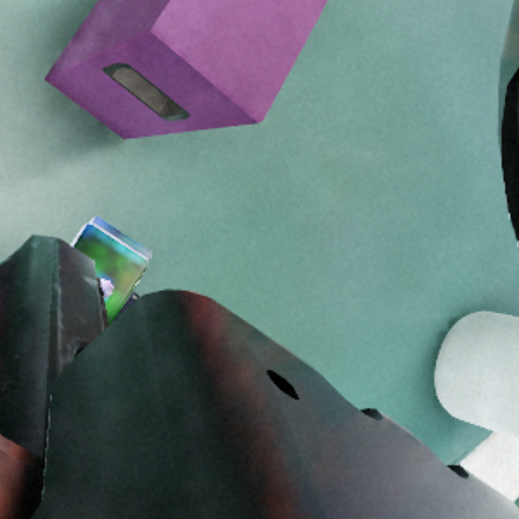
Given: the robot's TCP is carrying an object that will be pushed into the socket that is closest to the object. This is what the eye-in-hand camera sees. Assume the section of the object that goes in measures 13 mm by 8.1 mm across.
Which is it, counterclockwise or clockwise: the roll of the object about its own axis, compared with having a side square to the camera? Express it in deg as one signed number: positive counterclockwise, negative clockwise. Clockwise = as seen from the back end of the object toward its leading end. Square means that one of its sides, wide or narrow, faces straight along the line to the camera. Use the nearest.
-5

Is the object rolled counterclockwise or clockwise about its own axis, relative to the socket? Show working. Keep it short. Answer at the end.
Across its leading end, its midline runs from x=91, y=216 to x=151, y=255
Matched to the socket, that would run from x=94, y=216 to x=148, y=255
So it's rolled about 17° counterclockwise
Answer: Counterclockwise

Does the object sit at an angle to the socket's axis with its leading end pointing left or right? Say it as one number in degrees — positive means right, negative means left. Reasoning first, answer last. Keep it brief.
Leading end at x=121, y=236
10 mm back along its center line: x=90, y=284
If it were straight, that would be at x=91, y=285
The difference has a component of 0.7 px left
At about 5.84 px/mm, that's 0.7 / 5.84 = 0.1 mm
Its back end leans asin(0.1 / 10) = 1° that way, so its leading end points right
Answer: 1

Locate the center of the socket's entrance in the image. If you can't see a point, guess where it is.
x=146, y=92

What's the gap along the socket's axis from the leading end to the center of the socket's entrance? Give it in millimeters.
24.2 mm

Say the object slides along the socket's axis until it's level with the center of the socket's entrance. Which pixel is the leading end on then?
x=190, y=123

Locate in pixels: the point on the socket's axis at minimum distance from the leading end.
x=74, y=205

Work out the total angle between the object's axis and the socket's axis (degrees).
1°
